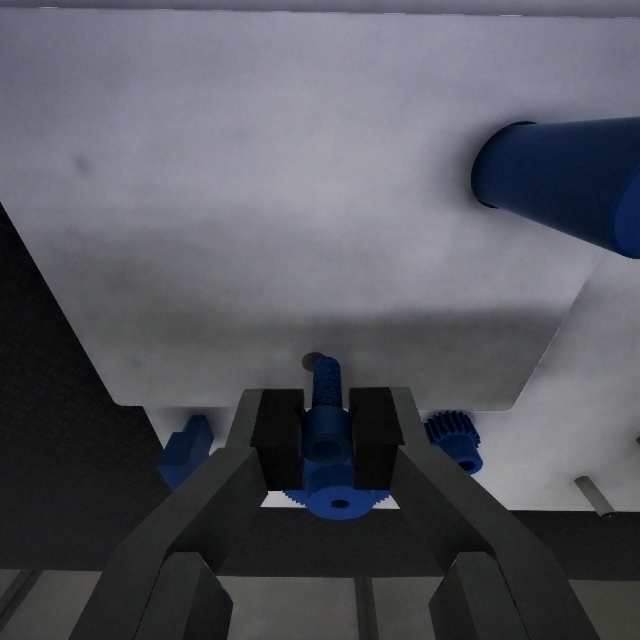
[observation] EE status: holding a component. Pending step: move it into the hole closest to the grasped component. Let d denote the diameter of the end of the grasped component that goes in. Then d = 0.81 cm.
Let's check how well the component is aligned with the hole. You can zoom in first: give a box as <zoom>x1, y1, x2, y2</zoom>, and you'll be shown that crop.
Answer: <zoom>210, 280, 400, 470</zoom>
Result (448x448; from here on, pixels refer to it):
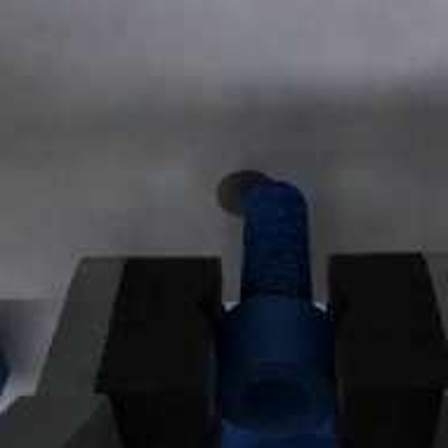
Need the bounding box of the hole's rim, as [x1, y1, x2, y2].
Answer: [216, 171, 278, 218]
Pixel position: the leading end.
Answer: (276, 204)
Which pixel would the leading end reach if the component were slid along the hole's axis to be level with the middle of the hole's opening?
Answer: (275, 174)
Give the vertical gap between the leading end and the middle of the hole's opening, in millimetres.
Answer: 6.2
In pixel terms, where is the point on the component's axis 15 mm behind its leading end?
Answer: (276, 296)
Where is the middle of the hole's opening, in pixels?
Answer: (247, 195)
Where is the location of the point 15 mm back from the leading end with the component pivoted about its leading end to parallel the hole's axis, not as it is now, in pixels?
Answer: (278, 295)
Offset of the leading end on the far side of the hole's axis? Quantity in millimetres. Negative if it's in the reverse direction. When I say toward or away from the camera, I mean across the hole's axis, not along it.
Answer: -4.0
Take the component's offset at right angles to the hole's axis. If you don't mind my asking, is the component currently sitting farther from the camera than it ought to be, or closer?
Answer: closer
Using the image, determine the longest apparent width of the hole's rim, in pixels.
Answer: 62
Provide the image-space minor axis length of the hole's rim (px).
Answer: 47
